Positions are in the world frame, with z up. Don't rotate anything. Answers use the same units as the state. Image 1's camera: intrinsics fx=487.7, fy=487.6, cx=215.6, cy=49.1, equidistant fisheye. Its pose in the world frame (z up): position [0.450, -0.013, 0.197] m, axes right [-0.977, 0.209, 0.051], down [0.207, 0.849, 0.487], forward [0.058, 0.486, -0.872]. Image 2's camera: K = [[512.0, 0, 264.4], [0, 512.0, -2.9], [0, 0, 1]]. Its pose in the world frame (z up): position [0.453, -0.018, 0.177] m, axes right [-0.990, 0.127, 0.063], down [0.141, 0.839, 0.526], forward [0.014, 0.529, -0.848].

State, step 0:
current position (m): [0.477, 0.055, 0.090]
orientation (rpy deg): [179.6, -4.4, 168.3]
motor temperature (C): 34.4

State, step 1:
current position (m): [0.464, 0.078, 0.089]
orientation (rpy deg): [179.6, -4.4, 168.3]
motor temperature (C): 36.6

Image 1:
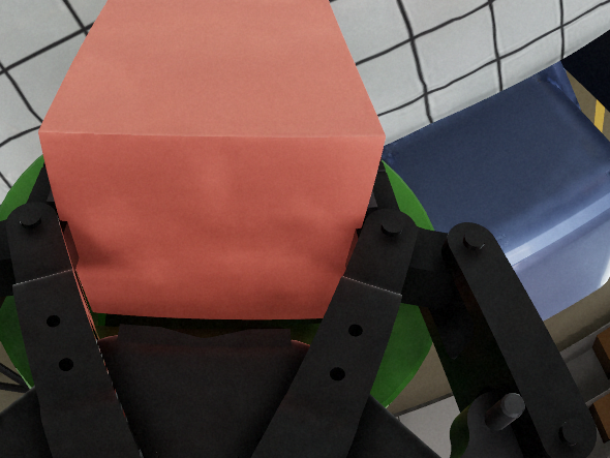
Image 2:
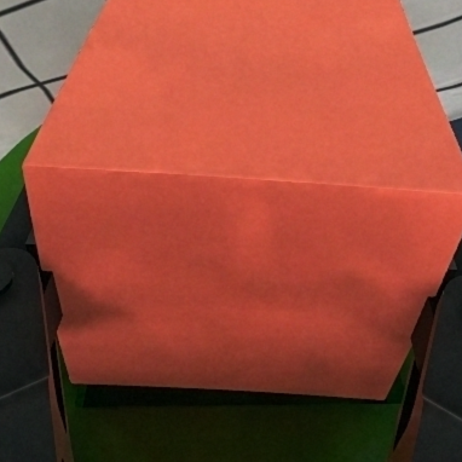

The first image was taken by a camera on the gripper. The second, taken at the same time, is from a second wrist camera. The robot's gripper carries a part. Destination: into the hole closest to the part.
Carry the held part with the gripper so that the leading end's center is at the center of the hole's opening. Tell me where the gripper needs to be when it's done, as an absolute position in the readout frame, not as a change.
[0.463, 0.080, 0.088]
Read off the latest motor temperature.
36.6 C
